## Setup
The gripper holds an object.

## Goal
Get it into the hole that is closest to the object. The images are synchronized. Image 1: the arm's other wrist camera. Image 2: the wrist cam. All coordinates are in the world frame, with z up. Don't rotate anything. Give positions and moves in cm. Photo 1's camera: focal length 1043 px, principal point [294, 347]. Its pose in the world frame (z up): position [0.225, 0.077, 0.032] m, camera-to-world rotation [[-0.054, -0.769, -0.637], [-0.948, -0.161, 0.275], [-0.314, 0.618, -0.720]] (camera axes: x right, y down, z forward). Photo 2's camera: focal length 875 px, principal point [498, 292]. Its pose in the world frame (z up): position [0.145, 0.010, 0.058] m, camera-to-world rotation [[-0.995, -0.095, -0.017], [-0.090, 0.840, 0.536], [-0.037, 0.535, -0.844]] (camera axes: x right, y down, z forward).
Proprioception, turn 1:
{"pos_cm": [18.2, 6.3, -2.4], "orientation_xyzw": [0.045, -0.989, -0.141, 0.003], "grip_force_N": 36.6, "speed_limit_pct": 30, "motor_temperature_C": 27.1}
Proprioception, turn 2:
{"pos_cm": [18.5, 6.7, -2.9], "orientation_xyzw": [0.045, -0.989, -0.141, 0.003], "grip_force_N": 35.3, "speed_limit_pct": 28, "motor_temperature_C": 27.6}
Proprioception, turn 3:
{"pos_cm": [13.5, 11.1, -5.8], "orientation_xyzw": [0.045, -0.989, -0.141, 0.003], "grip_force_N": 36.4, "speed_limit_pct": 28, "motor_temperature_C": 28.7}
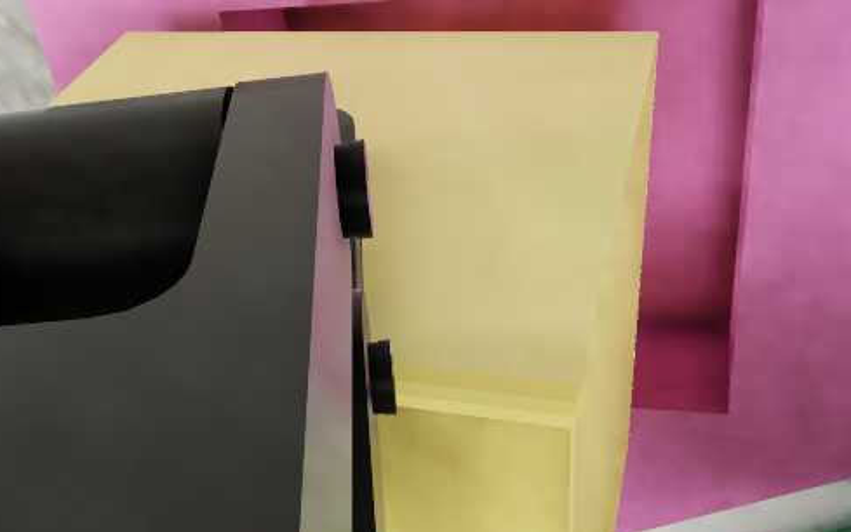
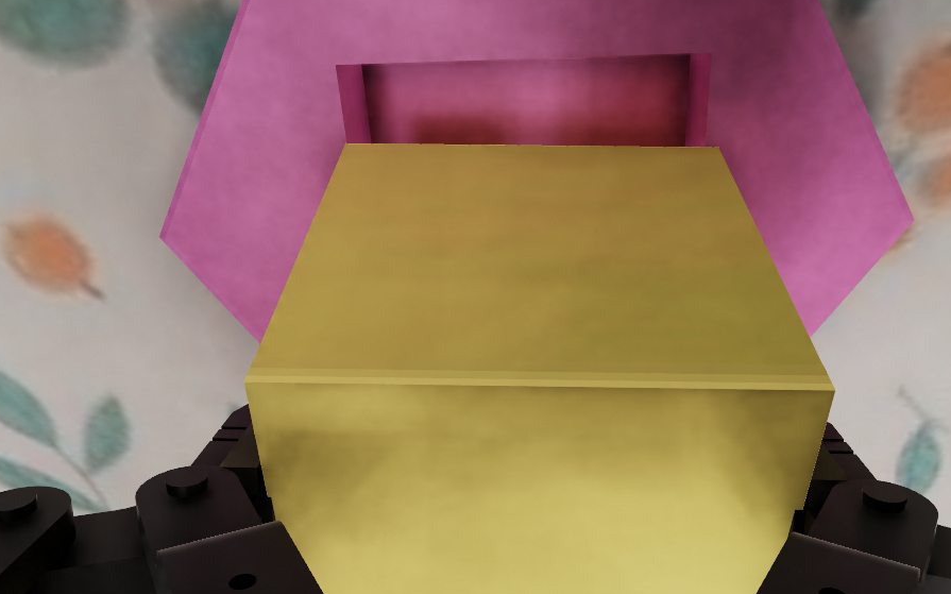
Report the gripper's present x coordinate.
13.5 cm
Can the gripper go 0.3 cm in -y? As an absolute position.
[13.5, 10.8, -5.8]
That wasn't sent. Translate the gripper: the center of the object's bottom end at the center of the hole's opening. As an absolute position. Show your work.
Now at [13.5, 11.1, -5.8]
Move by [0.2, -1.3, -0.9]
x: 13.5 + 0.2 = 13.7
y: 11.1 - 1.3 = 9.8
z: -5.8 - 0.9 = -6.7
Answer: [13.7, 9.8, -6.7]
